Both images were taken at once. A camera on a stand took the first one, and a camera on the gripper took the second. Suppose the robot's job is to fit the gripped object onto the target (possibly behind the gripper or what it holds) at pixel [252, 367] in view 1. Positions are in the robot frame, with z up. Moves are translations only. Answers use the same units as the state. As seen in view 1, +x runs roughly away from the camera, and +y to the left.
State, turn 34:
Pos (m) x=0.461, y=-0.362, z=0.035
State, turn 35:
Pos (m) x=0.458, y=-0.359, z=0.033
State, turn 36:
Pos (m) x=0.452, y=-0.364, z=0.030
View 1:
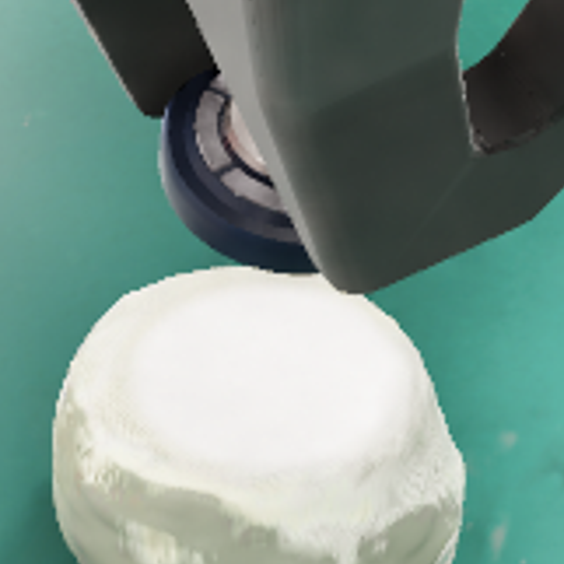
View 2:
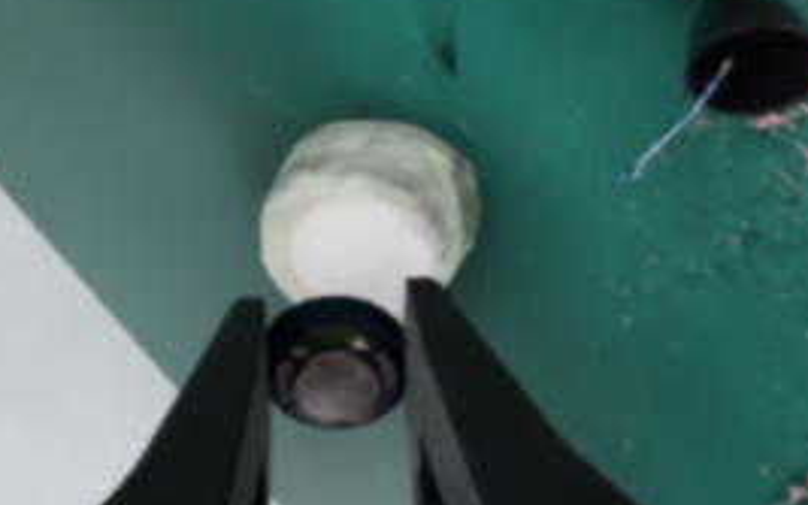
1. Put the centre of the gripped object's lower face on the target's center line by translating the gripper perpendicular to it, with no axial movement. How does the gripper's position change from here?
x=0.000, y=0.002, z=0.000

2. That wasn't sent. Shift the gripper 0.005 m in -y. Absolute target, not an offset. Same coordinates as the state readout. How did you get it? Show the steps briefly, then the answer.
Now at x=0.452, y=-0.364, z=0.030
Move by x=0.000, y=-0.005, z=0.000
x: 0.452 + 0.000 = 0.452
y: -0.364 - 0.005 = -0.369
z: 0.030 + 0.000 = 0.030
Answer: x=0.452, y=-0.369, z=0.030

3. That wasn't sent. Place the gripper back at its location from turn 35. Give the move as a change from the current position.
x=0.006, y=0.005, z=0.003
